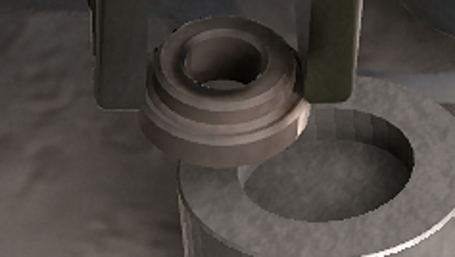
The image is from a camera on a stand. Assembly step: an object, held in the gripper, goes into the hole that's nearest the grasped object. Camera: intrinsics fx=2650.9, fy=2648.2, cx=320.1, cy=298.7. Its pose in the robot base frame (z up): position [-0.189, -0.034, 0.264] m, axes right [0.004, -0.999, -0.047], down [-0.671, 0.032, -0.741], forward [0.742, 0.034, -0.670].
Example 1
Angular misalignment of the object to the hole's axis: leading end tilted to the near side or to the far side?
Far side
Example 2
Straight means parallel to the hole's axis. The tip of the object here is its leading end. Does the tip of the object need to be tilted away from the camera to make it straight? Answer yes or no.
no
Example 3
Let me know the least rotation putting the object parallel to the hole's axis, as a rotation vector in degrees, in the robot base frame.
[-6, 5, 0]
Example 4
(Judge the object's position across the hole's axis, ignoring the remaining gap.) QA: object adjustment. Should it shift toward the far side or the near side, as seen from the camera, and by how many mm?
Near side, 3 mm
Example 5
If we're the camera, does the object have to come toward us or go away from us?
toward us
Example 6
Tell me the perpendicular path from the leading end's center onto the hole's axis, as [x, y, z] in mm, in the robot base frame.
[-1.8, -14.5, 0.0]
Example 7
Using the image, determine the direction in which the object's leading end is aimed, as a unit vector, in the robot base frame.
[0.09, 0.10, -0.99]
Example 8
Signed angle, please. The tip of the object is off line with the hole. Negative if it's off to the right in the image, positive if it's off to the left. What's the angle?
5°
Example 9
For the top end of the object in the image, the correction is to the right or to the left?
left
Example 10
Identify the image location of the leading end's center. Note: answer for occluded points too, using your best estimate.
(222, 110)
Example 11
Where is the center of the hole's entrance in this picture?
(325, 163)
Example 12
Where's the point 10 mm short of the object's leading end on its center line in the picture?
(224, 58)
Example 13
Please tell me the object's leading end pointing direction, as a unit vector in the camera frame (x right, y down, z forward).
[-0.05, 0.68, 0.73]
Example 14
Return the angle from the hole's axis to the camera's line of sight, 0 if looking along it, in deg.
51°
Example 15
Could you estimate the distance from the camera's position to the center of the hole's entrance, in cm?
38.6 cm
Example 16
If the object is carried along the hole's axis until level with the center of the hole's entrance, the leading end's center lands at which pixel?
(226, 159)
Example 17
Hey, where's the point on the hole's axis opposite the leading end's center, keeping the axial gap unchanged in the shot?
(322, 114)
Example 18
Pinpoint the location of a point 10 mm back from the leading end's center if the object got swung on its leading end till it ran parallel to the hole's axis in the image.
(217, 54)
